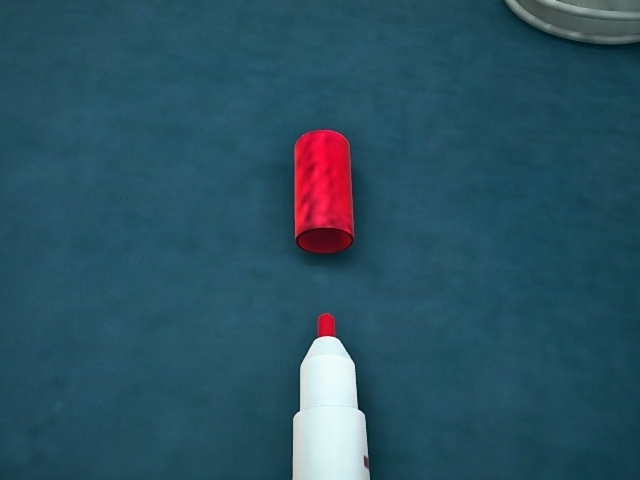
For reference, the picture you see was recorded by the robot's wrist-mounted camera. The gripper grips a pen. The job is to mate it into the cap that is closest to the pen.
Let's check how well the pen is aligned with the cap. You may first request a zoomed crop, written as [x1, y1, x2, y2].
[160, 170, 440, 450]
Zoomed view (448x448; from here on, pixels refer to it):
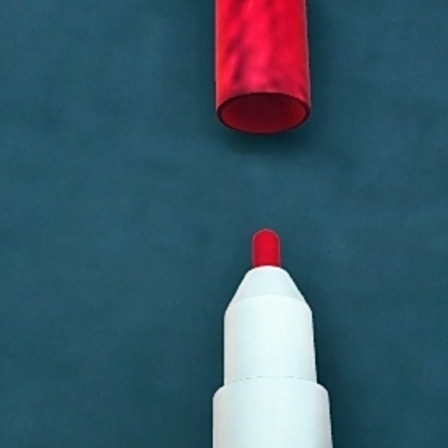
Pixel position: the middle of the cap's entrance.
[263, 114]
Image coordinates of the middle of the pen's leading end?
[265, 232]
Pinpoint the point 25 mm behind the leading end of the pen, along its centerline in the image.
[271, 404]
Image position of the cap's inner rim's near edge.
[263, 95]
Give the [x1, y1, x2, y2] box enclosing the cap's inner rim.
[222, 95, 305, 132]
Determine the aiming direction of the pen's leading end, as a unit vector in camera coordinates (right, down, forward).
[-0.02, -0.77, 0.64]
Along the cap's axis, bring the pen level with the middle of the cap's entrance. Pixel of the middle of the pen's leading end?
[262, 103]
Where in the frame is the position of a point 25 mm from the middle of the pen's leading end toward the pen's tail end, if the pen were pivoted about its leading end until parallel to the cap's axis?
[270, 414]
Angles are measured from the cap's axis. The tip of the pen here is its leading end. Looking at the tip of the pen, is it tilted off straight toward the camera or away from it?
Away
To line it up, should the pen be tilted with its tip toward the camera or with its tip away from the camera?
Tilt it 13° with its tip toward the camera.
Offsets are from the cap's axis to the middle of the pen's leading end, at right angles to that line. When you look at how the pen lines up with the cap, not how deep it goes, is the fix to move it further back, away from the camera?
Yes
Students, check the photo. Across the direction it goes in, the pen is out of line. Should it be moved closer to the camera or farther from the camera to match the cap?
Farther
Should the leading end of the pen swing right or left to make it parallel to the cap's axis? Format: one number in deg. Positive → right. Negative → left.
0
